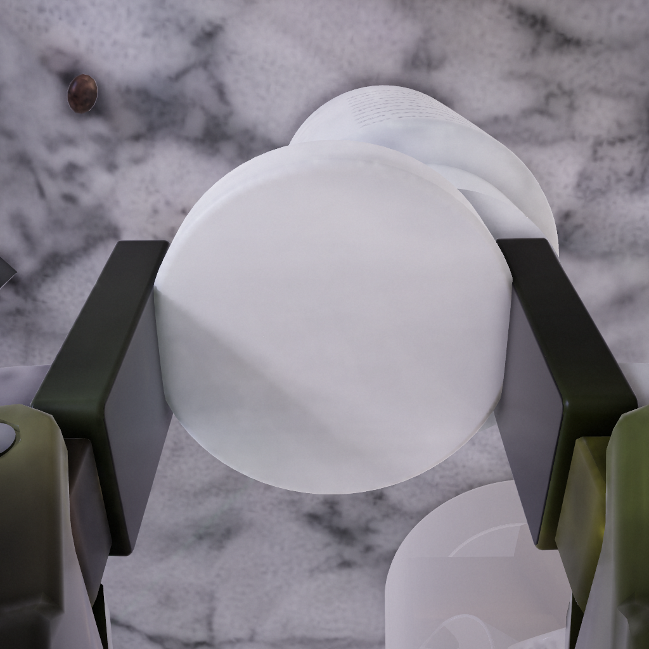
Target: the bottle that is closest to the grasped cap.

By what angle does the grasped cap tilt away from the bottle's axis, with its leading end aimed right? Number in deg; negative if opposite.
1
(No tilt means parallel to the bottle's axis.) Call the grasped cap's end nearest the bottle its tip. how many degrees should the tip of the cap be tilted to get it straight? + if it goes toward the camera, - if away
-3°
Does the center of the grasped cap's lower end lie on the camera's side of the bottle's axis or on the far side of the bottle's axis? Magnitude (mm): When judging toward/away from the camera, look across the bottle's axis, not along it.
Camera's side, 9 mm
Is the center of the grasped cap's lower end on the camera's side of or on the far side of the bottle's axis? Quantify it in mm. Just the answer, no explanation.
Camera's side, 9 mm
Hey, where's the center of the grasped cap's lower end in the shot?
(332,310)
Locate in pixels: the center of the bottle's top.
(434,323)
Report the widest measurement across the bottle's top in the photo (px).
276 px
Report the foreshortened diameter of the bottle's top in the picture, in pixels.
247 px
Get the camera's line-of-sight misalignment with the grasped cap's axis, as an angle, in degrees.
24°
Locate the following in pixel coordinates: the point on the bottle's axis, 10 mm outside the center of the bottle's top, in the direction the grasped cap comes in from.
(445,350)
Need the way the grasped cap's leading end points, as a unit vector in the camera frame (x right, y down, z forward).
[-0.01, -0.43, 0.90]
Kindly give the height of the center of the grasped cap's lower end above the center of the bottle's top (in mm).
7 mm
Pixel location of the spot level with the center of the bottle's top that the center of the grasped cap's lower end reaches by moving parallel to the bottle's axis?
(330,292)
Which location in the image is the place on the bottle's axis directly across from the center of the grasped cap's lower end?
(441,342)
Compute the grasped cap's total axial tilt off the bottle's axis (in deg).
3°
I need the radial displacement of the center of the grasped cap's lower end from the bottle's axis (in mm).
16 mm
